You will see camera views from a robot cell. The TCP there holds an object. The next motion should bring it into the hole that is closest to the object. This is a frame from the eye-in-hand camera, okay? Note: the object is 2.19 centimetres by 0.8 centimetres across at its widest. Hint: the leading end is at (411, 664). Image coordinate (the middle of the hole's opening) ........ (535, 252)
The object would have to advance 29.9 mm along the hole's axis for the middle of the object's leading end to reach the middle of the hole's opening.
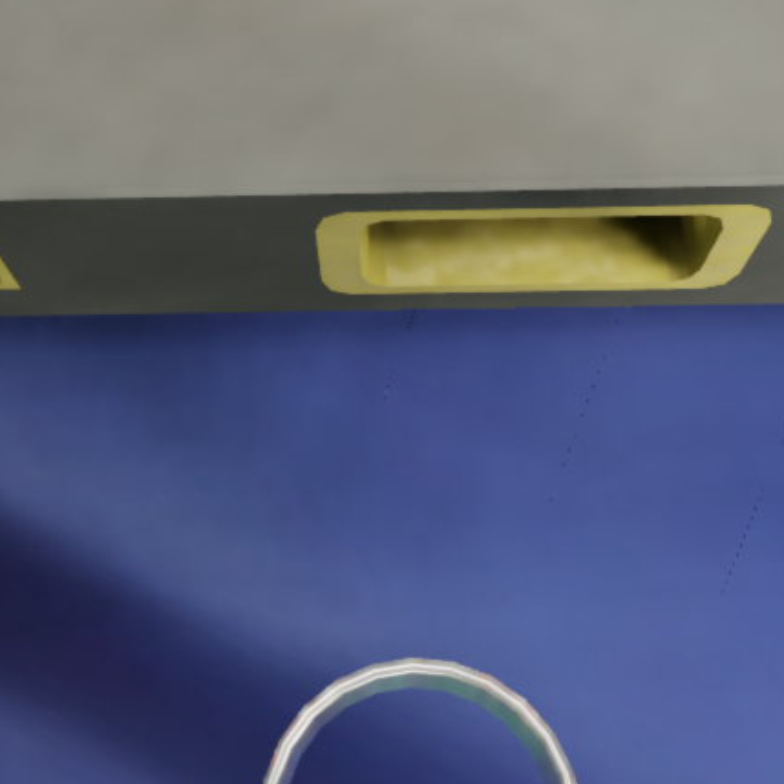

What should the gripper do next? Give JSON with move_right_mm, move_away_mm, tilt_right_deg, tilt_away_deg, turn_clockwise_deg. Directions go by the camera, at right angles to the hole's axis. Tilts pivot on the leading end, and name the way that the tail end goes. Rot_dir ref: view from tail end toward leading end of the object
{"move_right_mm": 10.0, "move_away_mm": 3.7, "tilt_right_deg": -1, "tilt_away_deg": 0, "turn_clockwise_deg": 0}
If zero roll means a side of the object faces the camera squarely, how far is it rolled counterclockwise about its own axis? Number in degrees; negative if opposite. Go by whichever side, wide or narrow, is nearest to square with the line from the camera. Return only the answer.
-1.6
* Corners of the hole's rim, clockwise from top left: (358, 221), (731, 214), (693, 281), (362, 286)
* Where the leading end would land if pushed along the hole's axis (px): (399, 239)
